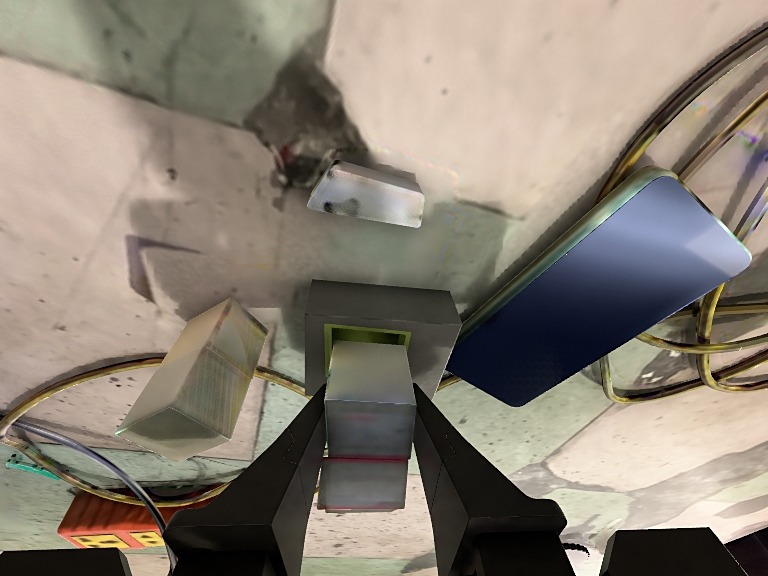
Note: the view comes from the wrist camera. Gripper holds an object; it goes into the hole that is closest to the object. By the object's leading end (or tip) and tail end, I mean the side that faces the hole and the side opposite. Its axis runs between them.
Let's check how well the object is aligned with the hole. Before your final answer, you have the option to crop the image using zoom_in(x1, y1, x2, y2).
zoom_in(280, 300, 500, 520)
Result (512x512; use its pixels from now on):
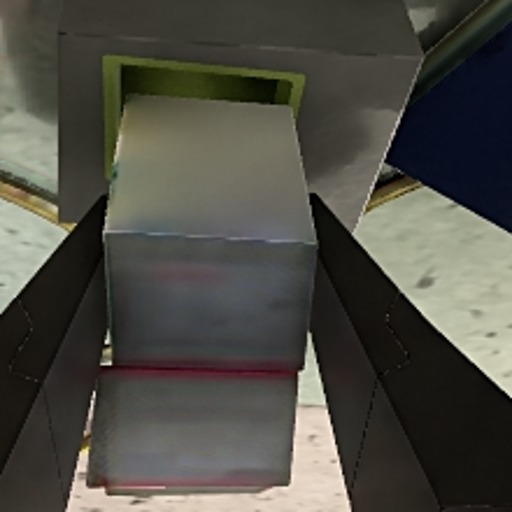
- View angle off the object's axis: 38°
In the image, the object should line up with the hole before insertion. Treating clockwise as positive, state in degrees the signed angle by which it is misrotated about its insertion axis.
-3°
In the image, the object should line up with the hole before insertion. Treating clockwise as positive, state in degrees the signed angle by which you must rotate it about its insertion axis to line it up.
+3°
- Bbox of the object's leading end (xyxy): [125, 92, 297, 216]
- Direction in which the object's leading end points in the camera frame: [-0.04, -0.41, 0.91]
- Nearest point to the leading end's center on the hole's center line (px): (200, 163)
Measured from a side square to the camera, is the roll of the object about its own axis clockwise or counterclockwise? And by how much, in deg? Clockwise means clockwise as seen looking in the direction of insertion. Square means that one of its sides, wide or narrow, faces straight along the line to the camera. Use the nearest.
Clockwise, 3°
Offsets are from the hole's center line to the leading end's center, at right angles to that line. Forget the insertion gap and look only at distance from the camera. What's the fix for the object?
Move it away from the camera.
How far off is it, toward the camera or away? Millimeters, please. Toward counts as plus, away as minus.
+1.9 mm
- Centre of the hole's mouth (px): (199, 126)
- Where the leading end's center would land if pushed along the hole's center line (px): (207, 121)
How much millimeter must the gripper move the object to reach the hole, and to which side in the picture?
1.9 mm to the left
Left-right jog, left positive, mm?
1.9 mm
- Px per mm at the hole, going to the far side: 2.7
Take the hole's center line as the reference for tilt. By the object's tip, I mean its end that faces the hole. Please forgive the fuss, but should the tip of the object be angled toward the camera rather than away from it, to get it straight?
Yes
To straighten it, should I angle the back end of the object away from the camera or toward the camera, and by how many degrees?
Away from the camera, 12 degrees
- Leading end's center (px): (208, 157)
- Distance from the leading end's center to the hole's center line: 2.7 mm
